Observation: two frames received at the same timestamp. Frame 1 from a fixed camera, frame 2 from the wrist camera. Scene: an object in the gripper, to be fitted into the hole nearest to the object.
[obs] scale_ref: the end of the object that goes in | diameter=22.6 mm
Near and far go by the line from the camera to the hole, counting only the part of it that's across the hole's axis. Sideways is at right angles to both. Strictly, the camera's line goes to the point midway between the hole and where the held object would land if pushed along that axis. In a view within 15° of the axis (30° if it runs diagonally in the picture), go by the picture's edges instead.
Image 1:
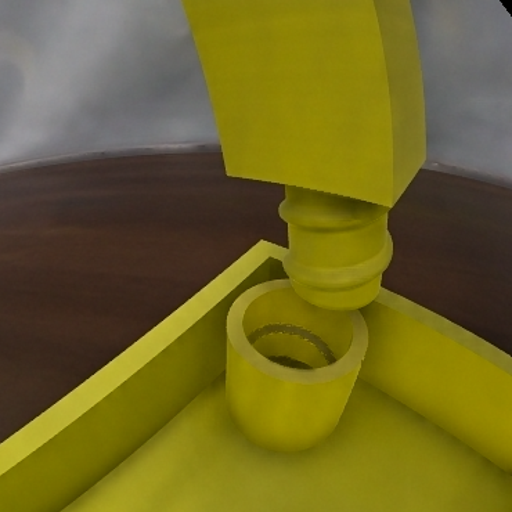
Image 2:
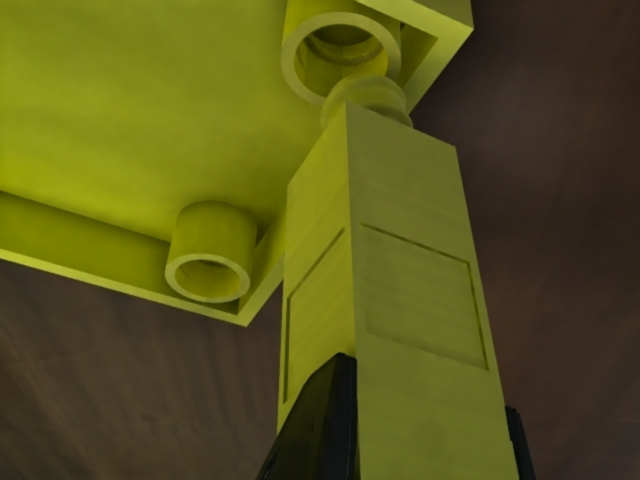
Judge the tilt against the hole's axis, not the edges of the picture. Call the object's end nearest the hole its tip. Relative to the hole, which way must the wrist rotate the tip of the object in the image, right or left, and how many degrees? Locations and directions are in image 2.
Right, 2.9 degrees
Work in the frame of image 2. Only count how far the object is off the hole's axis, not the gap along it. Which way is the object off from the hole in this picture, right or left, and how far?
Right, 6.9 mm
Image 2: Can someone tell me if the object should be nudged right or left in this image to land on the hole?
It should be nudged left.
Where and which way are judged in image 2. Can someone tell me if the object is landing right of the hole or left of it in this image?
It's landing right of it.
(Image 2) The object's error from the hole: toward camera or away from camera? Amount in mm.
Away from camera, 7.2 mm.
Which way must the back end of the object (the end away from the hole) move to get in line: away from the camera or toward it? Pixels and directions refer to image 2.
Away from the camera
